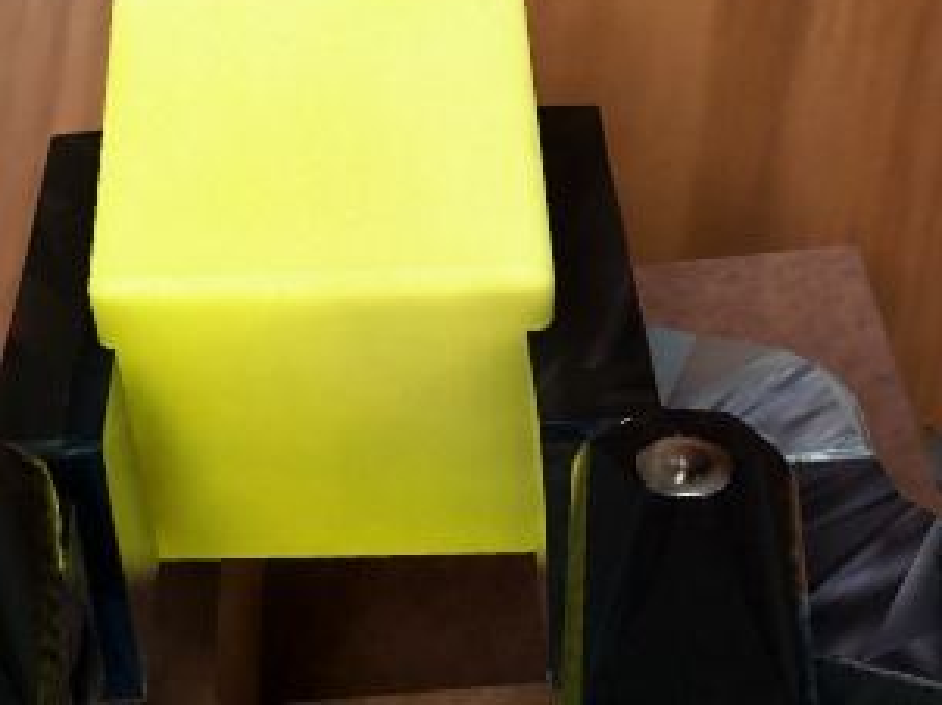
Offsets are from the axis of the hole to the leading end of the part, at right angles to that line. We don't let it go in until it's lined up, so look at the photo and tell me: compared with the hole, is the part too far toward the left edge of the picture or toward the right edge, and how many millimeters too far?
Toward the left edge, 4 mm

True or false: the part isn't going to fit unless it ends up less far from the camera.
True

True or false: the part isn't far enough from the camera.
False

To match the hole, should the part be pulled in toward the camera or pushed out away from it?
Pulled in

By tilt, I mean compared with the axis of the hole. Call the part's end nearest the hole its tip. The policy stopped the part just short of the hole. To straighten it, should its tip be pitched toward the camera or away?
Its tip should be pitched toward the camera.

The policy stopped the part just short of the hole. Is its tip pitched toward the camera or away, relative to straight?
Its tip is pitched away from the camera.

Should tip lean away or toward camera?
toward

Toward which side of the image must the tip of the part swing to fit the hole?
Right
